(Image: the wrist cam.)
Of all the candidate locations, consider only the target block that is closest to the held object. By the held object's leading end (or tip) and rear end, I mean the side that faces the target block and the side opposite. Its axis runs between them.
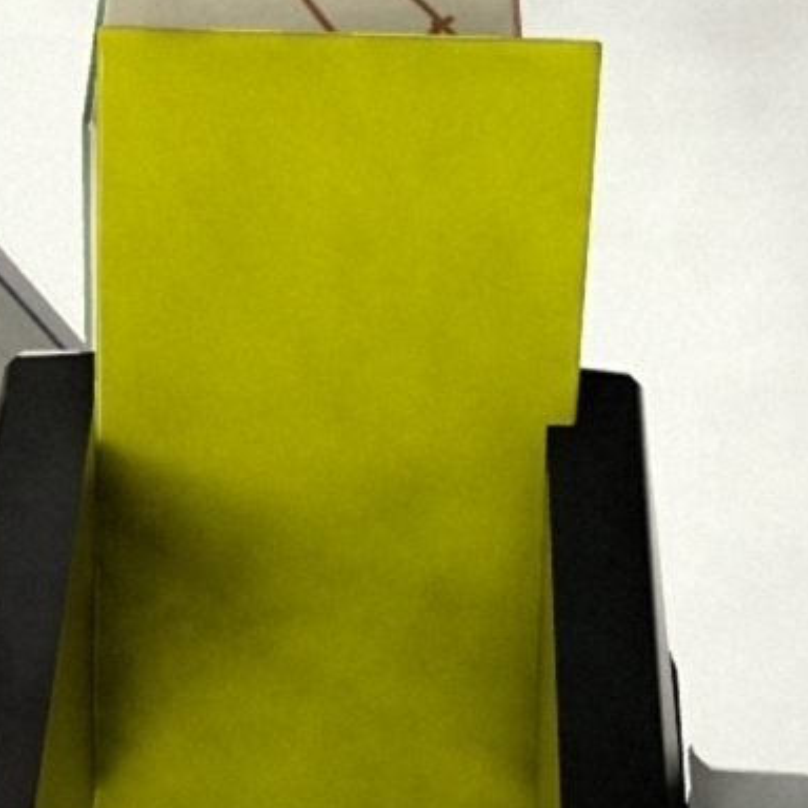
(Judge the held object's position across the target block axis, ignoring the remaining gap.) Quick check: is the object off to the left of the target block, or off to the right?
It's off to the right.
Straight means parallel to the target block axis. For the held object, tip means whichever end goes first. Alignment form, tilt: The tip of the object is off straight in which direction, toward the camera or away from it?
The tip is off straight by 10° away from the camera.
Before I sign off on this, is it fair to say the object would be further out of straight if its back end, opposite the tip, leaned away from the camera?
No
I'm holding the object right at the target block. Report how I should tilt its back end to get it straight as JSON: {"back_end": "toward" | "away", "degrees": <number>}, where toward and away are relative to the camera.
{"back_end": "away", "degrees": 10}
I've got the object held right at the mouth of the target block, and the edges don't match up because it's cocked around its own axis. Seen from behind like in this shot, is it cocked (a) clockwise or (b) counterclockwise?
b
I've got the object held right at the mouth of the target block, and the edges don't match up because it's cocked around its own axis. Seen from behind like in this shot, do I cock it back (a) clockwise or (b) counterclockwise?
a
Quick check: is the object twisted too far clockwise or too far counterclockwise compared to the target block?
counterclockwise
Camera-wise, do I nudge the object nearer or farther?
farther
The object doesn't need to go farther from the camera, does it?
Yes, it does.
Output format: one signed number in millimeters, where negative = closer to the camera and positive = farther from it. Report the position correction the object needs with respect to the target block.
2.2
